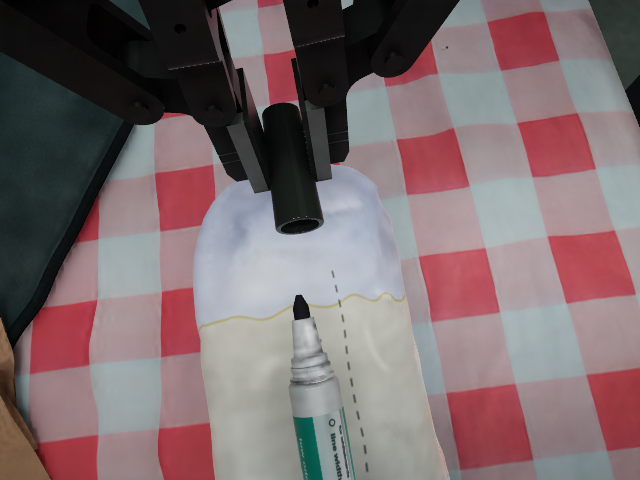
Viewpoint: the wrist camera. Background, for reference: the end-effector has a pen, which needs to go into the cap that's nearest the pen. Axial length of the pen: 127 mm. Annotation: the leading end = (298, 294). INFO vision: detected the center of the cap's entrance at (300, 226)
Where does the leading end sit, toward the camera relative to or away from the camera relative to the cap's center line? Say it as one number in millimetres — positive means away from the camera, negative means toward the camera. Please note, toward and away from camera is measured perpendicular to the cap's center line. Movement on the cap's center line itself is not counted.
-2.8
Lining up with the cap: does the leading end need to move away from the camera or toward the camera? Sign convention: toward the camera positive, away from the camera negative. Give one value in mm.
-2.8
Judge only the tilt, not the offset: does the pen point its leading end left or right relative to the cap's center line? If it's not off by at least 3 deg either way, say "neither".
neither
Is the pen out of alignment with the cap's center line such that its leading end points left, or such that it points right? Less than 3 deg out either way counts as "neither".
neither
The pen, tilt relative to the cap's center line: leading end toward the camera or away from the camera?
Toward
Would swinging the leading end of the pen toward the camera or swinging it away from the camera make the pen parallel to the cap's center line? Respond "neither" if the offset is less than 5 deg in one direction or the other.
Away
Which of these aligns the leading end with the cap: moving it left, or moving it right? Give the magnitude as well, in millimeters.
Right, 4.2 mm
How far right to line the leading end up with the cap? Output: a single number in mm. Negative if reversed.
4.2
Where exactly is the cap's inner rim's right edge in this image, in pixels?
(319, 223)
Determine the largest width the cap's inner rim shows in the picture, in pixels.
38 px
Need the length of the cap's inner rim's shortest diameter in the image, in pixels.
12 px
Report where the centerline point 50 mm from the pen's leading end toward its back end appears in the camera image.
(326, 457)
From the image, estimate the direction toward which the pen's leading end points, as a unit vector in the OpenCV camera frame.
[-0.17, -0.98, 0.09]
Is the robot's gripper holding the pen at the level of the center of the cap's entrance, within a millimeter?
No
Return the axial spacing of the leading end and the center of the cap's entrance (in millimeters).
23.0 mm
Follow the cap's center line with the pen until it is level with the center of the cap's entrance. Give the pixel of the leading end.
(287, 226)
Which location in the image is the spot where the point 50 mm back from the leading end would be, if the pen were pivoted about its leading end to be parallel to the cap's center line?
(326, 465)
